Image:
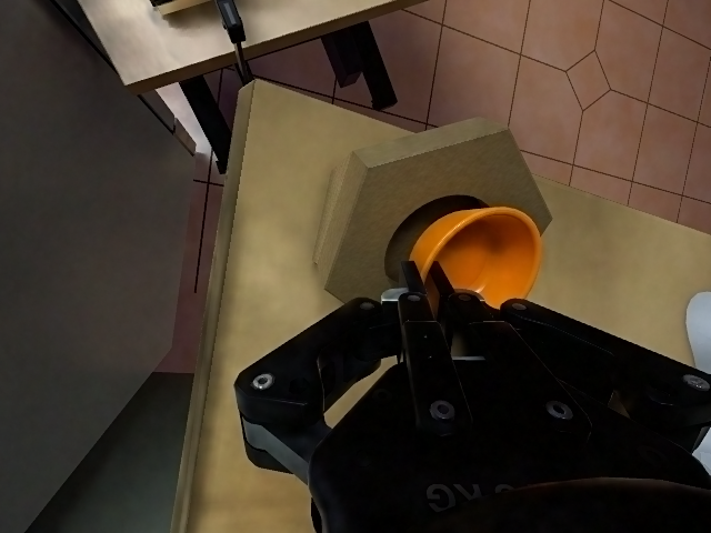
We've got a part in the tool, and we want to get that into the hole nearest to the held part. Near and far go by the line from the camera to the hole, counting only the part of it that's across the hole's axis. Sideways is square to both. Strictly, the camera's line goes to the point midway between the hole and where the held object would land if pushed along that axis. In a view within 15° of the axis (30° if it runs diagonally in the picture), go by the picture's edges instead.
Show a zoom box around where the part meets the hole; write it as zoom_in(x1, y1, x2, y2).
zoom_in(320, 100, 560, 340)
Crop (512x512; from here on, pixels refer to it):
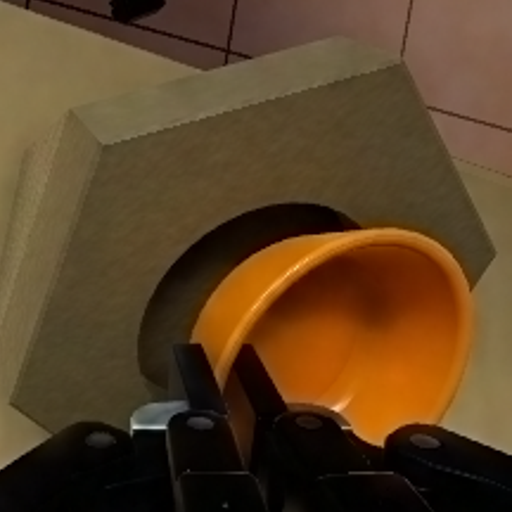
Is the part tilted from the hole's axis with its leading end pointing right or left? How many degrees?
Left, 10°
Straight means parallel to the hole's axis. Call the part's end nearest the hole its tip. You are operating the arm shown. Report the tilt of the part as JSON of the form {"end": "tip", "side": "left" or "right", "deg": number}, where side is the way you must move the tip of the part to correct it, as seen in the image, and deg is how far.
{"end": "tip", "side": "right", "deg": 10}
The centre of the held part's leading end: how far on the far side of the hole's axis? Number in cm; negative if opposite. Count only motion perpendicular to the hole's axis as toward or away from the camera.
0.3
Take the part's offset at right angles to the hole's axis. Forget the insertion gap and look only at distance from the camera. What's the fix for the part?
Move it toward the camera.
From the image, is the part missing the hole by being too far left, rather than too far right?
No
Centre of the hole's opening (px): (261, 327)
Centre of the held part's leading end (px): (280, 342)
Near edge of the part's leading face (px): (221, 276)
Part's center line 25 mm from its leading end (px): (341, 382)
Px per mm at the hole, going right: 3.7
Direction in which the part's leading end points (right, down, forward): [-0.35, -0.41, 0.84]
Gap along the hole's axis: 0.6 cm
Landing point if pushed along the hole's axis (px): (270, 330)
